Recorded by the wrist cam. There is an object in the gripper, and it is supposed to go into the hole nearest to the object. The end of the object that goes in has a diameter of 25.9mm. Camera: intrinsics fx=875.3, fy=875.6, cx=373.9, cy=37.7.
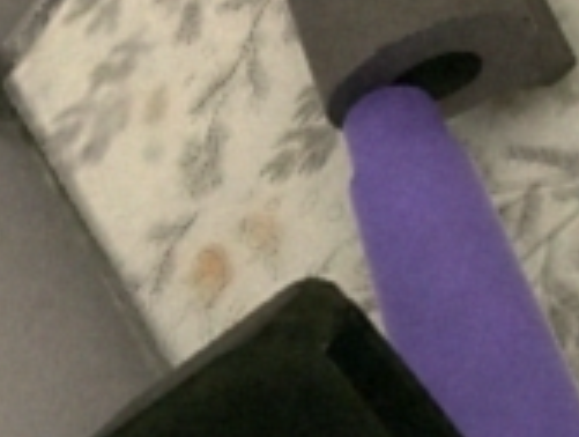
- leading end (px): [389, 119]
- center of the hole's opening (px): [434, 80]
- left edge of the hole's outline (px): [386, 100]
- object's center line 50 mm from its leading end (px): [448, 282]
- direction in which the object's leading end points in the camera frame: [-0.24, -0.62, 0.75]
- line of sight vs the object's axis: 46.9°
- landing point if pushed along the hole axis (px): [383, 102]
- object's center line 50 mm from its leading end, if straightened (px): [462, 309]
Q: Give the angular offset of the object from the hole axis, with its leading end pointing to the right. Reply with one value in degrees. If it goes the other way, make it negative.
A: 0.2
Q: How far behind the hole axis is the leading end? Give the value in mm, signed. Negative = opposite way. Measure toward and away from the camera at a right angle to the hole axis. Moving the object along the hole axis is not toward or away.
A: 0.8
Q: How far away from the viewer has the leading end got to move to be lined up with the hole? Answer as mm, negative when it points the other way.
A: -0.8
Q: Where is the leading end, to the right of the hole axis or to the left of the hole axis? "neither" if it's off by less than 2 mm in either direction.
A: left
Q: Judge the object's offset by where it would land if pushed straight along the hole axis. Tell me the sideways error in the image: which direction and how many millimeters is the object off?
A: Left, 14.4 mm
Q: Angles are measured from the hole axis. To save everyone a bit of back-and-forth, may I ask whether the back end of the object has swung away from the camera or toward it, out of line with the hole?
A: Toward
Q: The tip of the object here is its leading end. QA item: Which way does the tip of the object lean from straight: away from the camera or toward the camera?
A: The tip leans 20.3° away from the camera.
